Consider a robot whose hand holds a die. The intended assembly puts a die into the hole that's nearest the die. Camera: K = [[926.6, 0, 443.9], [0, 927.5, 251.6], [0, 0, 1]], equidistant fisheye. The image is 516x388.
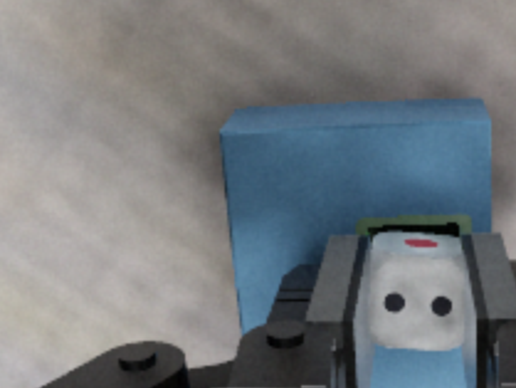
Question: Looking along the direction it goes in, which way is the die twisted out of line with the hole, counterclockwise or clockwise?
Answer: It's twisted 7° clockwise out of line.
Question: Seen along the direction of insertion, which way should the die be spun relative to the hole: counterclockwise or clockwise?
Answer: It should be spun counterclockwise.
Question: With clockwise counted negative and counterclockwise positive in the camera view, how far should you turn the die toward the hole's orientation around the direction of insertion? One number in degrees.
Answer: +7°
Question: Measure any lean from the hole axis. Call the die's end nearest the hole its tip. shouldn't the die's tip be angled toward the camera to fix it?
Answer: yes
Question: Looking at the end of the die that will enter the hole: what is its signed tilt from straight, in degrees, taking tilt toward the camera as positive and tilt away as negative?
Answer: -6°
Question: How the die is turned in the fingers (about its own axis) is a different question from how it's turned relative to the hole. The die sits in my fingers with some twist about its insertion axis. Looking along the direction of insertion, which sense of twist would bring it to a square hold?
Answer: Counterclockwise
